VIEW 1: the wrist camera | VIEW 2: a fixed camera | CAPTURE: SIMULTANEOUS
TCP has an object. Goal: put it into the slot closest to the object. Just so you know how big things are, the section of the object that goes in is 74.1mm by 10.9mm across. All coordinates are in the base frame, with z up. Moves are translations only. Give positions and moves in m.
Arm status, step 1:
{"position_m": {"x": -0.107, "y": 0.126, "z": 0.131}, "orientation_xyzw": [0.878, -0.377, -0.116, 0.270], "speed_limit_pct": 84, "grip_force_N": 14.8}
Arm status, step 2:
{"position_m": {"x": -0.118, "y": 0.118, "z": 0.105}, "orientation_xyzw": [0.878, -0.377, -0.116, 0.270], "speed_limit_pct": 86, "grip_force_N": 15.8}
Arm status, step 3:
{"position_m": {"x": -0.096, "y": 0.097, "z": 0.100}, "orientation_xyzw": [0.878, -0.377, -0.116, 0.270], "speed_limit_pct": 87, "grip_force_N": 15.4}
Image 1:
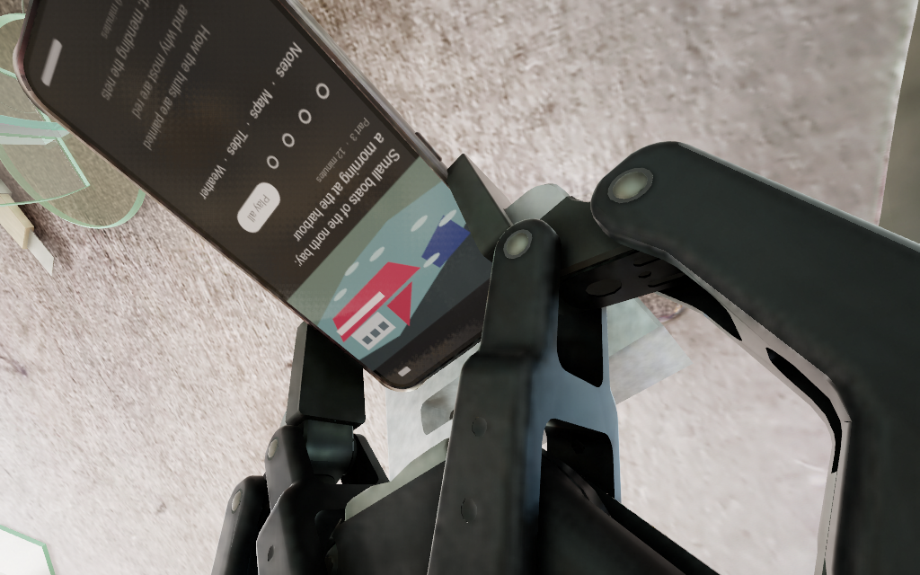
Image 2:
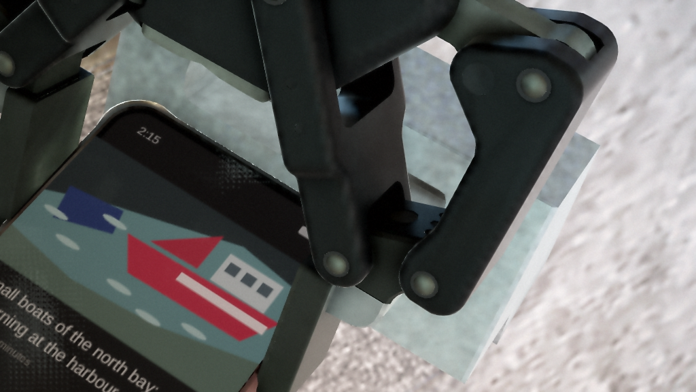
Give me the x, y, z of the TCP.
{"x": -0.096, "y": 0.097, "z": 0.100}
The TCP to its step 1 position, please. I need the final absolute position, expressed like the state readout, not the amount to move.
{"x": -0.107, "y": 0.126, "z": 0.131}
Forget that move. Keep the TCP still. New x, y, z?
{"x": -0.096, "y": 0.097, "z": 0.100}
